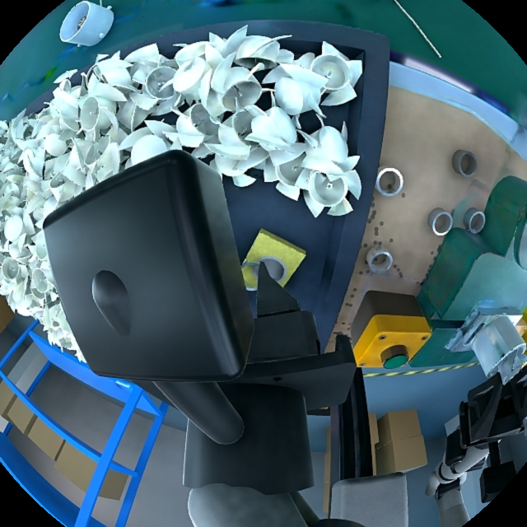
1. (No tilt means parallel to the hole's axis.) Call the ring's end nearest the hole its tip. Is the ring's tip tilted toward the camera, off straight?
No.

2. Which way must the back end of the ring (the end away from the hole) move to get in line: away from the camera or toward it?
Away from the camera

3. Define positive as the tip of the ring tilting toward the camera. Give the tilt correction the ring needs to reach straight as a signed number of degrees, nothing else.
20

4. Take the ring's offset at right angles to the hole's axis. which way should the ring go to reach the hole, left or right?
right

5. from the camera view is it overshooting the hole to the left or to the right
to the left

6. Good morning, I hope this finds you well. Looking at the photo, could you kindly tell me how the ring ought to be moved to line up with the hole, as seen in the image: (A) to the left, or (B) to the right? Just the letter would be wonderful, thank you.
B
